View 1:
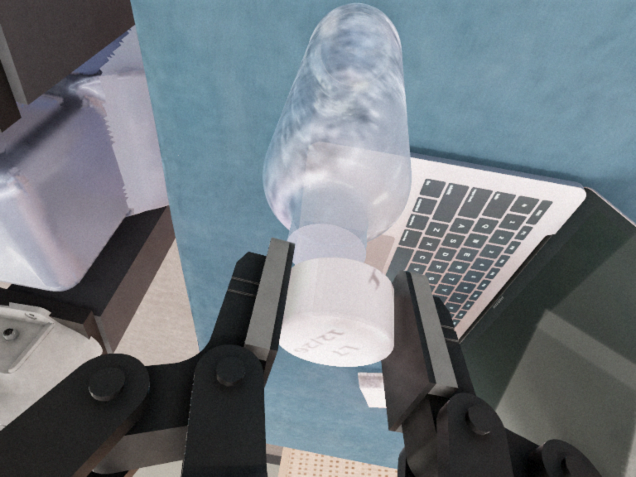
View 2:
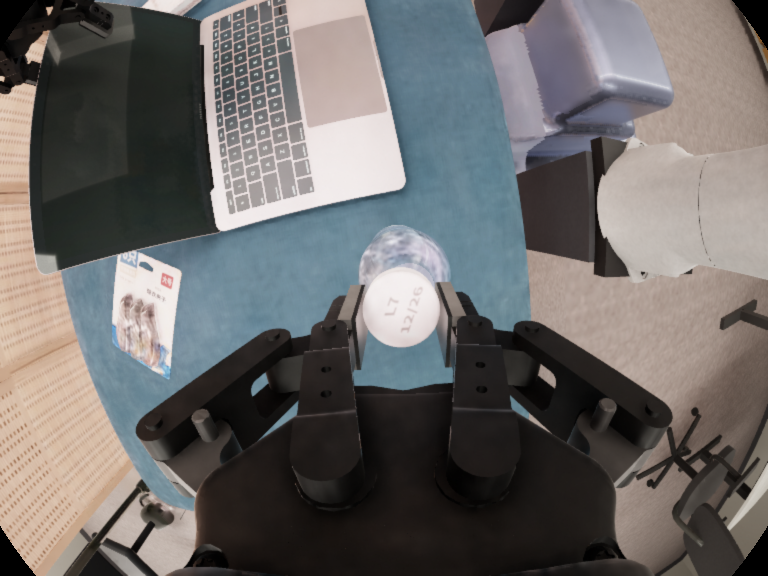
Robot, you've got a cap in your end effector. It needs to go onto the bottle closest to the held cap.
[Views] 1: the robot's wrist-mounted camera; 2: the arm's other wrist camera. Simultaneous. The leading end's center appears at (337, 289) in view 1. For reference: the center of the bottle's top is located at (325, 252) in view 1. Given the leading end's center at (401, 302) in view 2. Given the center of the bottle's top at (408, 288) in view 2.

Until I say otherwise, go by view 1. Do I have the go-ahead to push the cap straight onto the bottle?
Not yet. Tilt the cap's tail end 4° closer to the camera, pivoting on its leading end. Shift the cap 5 mm left and 2 mm farther from the camera. Then guide it straight on.
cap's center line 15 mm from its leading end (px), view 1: (332, 337)
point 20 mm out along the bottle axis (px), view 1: (316, 304)
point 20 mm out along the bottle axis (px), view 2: (412, 298)
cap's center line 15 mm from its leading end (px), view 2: (401, 308)
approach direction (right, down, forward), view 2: [0.00, -0.20, 0.98]
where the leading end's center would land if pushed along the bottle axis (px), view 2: (399, 295)
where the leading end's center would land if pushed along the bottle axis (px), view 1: (342, 250)
